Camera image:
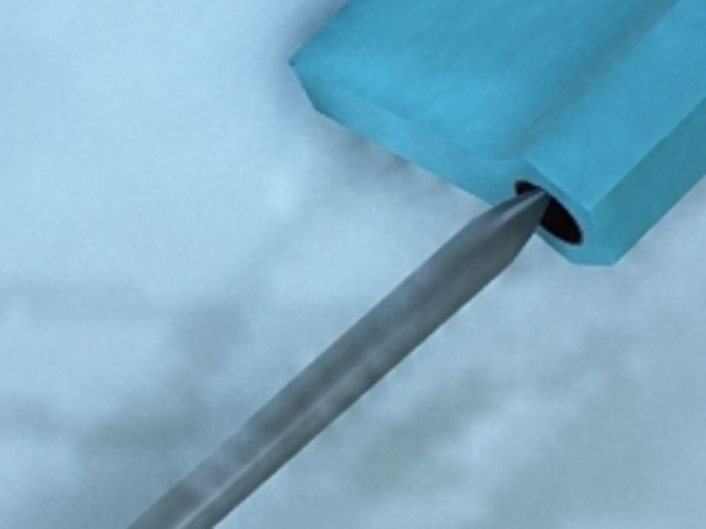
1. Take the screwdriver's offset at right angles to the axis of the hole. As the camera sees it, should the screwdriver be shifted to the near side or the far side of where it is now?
the far side

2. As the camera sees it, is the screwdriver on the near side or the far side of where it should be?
the near side

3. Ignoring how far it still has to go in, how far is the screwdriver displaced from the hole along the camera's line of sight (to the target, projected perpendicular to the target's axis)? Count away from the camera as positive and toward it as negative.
-4.6 mm

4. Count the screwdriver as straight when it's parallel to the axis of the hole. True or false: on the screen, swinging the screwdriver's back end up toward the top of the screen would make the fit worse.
True

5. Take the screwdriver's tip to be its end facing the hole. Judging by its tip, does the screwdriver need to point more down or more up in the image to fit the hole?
up

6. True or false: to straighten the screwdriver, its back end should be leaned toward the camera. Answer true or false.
true

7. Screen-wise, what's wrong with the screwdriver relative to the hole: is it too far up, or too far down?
It's too far up on the screen.

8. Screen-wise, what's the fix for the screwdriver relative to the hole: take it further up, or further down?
Take it further down on the screen.

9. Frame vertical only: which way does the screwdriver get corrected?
Toward the bottom
